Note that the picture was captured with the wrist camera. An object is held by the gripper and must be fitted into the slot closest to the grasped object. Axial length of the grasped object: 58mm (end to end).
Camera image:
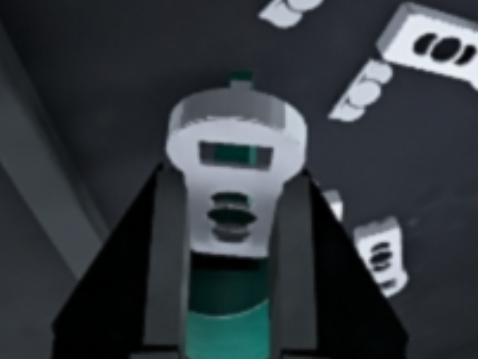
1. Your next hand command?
Swing the object's tail end 3.8 degrees left and 10.2 degrees away from the camera, pivoting on its leading end. Shift the object 2.9 mm left and 1.2 mm towards the camera. Then push it straight in.

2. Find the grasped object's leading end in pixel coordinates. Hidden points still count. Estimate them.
(231, 240)

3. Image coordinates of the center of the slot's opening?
(220, 255)

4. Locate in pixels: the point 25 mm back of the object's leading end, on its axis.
(233, 191)

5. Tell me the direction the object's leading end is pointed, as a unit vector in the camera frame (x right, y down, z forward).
[-0.04, 0.39, 0.92]

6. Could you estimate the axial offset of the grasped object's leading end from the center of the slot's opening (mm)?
4.0

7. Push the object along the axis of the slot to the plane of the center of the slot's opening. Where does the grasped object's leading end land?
(232, 249)

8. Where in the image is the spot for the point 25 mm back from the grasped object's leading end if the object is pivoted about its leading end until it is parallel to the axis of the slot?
(223, 174)
